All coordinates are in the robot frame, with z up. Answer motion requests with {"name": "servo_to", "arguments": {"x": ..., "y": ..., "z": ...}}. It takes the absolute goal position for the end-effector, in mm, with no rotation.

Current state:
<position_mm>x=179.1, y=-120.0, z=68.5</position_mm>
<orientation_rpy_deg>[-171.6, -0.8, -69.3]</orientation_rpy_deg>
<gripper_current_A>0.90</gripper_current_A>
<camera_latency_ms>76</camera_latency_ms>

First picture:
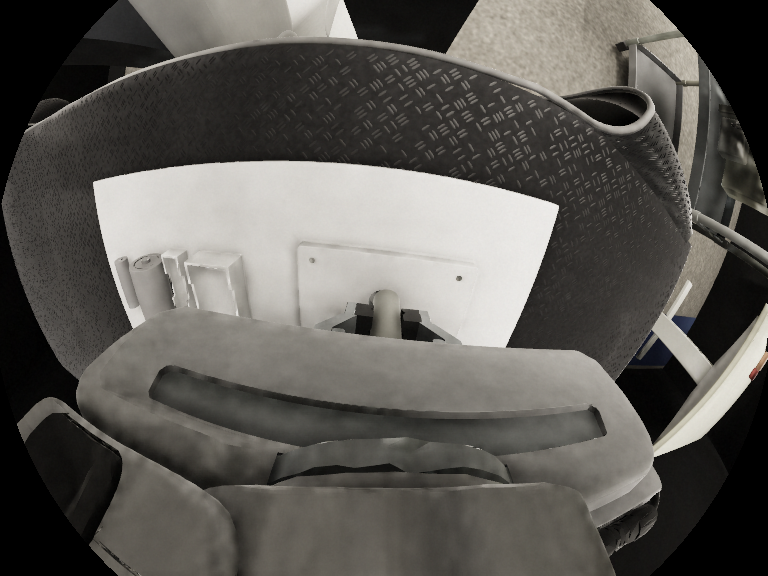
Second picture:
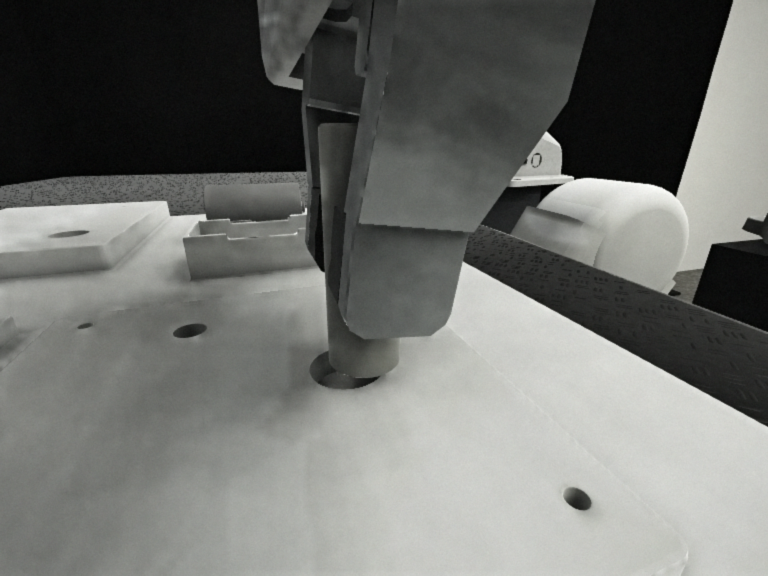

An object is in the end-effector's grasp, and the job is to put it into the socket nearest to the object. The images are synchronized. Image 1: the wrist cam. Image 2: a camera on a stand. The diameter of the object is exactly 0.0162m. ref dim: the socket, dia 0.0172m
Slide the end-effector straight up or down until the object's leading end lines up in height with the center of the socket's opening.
{"name": "servo_to", "arguments": {"x": 179.1, "y": -120.0, "z": 65.8}}
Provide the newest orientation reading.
[-171.6, -0.8, -69.3]
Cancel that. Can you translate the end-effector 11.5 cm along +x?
{"name": "servo_to", "arguments": {"x": 294.1, "y": -120.0, "z": 68.5}}
